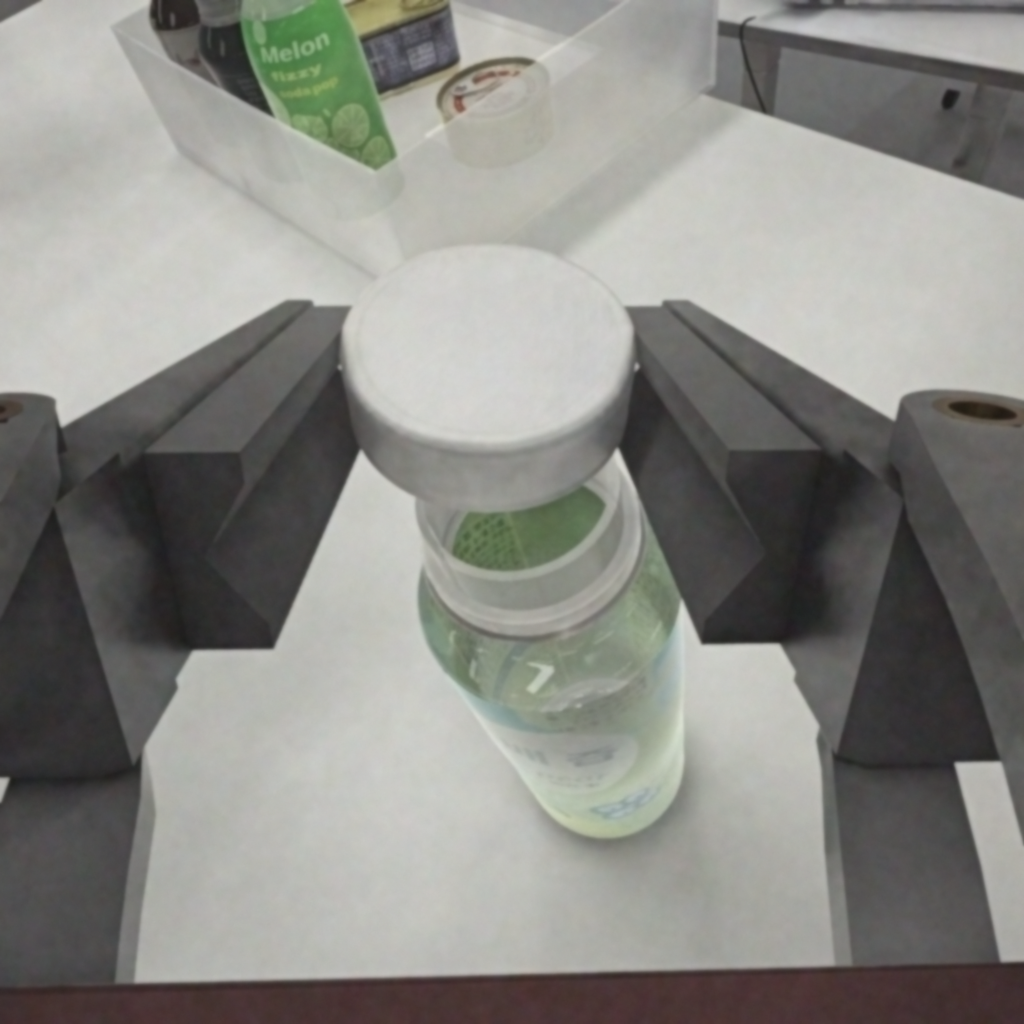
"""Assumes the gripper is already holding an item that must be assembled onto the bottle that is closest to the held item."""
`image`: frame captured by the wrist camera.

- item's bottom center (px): (489, 398)
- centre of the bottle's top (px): (515, 487)
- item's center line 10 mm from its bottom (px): (488, 348)
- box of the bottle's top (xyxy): [415, 407, 620, 580]
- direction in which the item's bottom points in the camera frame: [-0.01, 0.55, 0.83]
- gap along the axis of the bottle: 19 mm
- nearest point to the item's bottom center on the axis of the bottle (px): (490, 414)
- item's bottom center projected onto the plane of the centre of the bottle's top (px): (513, 473)
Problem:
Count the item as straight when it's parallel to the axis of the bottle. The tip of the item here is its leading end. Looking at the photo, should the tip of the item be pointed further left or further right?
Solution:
It should be pointed further right.
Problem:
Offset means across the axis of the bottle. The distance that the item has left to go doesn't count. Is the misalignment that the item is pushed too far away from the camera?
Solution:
Yes
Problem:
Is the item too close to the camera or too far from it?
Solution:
Too far
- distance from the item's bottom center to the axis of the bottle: 3 mm
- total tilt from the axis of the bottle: 12°
